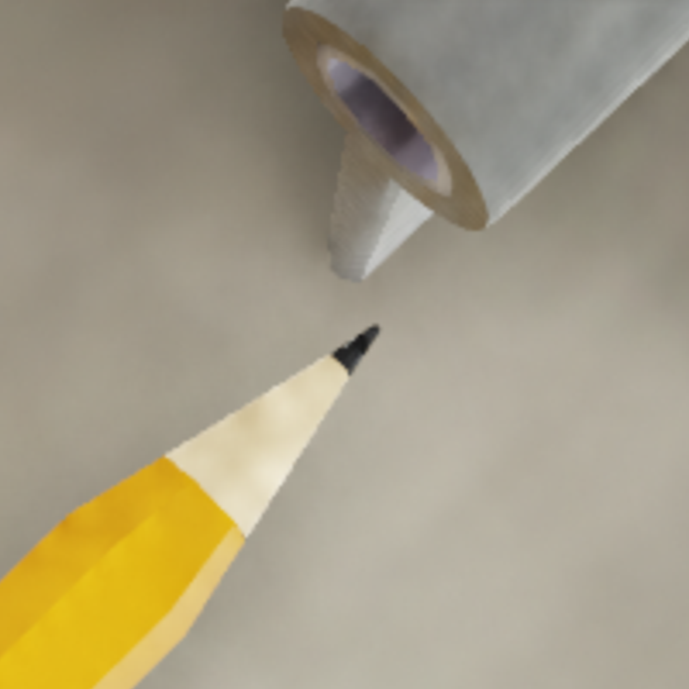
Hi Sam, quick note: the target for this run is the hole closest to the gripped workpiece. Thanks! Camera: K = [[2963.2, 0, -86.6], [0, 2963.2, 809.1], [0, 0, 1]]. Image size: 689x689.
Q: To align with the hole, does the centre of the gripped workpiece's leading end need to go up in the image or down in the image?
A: up
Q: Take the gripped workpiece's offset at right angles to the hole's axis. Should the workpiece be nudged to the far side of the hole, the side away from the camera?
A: No
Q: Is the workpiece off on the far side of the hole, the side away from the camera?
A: Yes
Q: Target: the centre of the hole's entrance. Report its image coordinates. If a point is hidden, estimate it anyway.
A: (383, 120)
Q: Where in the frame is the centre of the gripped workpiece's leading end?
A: (377, 327)
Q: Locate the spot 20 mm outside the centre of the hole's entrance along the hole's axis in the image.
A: (44, 441)
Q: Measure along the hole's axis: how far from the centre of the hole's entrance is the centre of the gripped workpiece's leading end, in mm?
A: 4.8 mm
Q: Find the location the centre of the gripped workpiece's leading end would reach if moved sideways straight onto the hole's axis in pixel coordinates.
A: (302, 197)
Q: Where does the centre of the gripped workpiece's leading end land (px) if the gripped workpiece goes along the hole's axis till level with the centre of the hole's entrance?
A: (455, 254)
